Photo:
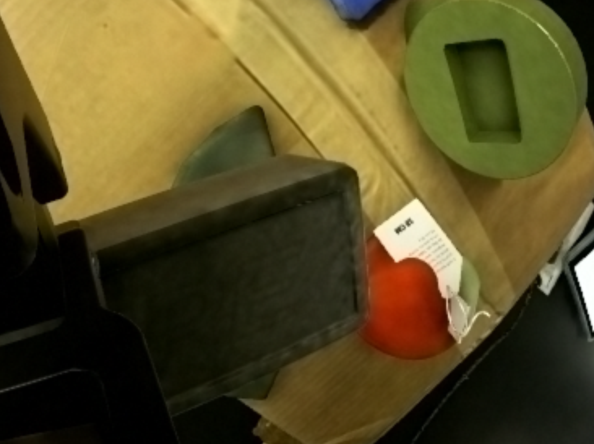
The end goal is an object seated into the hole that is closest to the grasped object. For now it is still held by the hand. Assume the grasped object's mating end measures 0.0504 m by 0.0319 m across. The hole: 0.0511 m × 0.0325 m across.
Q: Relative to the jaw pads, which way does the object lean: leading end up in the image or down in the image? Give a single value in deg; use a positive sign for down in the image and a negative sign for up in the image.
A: -1

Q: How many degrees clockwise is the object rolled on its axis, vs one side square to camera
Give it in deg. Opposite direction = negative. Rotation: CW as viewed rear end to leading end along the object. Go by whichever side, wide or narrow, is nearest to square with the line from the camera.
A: +27

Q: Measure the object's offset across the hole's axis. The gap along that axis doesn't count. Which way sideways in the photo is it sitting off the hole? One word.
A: right

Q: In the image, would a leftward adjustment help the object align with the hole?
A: Yes

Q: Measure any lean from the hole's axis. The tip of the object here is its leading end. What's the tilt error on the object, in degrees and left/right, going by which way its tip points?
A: 16° right

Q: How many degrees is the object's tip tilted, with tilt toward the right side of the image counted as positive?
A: 16°

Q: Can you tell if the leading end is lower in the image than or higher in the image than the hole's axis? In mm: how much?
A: Higher, 2.2 mm
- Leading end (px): (336,236)
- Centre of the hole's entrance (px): (485,93)
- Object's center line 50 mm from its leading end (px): (182,299)
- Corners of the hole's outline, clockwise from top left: (442,44), (503,37), (525,144), (467,142)
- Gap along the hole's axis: 124.2 mm
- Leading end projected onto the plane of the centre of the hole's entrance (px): (488,91)
